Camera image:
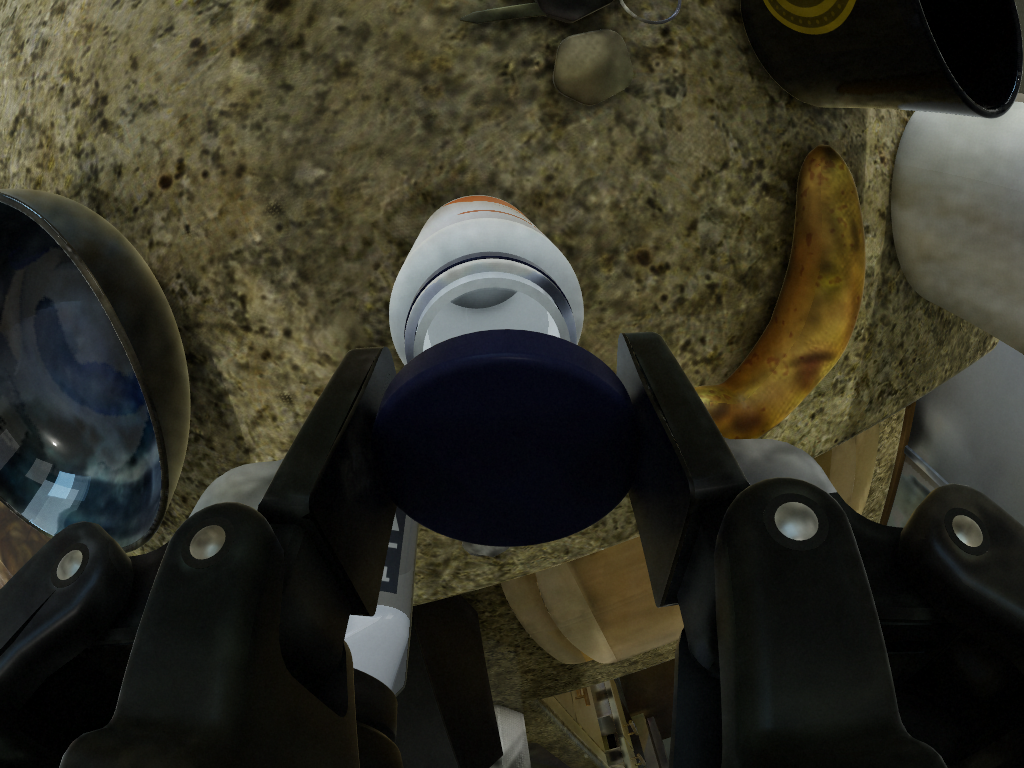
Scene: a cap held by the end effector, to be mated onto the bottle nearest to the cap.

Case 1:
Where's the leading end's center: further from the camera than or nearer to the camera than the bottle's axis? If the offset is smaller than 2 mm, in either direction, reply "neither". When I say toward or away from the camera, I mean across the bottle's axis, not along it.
neither
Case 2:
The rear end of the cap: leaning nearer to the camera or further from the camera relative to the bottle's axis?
Further
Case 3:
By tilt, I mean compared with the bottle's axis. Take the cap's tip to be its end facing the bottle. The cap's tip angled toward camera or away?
toward
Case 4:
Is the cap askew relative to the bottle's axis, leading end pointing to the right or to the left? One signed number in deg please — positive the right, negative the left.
+7
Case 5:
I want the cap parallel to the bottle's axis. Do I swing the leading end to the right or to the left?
Left
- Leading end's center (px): [506, 441]
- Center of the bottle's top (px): [492, 354]
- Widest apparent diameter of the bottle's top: 158 px
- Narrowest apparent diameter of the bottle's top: 144 px
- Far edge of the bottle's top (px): [503, 421]
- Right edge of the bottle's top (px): [571, 342]
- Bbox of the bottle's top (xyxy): [412, 277, 570, 422]
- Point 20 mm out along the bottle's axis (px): [500, 402]
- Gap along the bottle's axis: 32 mm
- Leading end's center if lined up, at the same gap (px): [506, 441]
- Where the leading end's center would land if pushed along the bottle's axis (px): [492, 354]
